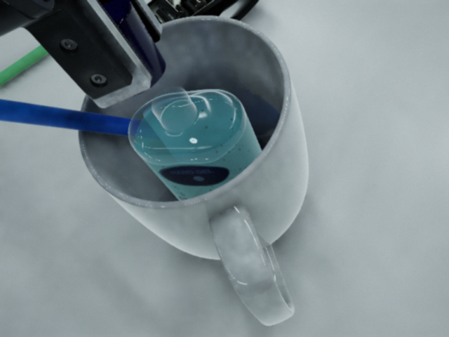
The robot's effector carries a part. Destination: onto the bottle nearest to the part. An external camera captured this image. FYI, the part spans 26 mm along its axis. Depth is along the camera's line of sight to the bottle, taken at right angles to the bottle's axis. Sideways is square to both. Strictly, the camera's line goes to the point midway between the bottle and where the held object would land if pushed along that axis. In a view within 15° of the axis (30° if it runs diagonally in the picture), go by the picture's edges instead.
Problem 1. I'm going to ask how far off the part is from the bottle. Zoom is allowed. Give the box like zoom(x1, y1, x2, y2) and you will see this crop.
zoom(100, 0, 250, 150)
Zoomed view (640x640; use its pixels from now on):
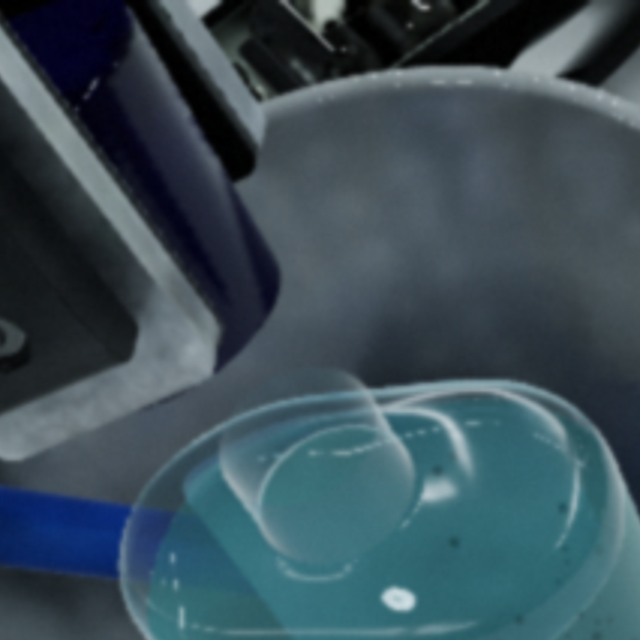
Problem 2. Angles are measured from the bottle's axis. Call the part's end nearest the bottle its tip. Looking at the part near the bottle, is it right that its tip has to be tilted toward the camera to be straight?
No
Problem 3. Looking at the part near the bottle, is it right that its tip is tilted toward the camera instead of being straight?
Yes
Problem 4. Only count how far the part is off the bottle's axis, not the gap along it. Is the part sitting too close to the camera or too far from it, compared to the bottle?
Too far
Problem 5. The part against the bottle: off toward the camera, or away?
away
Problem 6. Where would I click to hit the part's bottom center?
x=166, y=326
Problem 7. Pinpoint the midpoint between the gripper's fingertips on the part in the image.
x=131, y=285
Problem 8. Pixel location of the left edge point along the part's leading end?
x=57, y=396
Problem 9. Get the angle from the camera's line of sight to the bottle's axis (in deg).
39.5 degrees
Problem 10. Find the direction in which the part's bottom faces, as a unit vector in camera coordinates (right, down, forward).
[0.38, 0.62, 0.68]
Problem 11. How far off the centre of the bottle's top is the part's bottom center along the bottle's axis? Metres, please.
0.0226 m
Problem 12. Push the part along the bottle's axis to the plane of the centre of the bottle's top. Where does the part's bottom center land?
x=264, y=469
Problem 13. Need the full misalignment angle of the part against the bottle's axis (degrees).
14.9 degrees
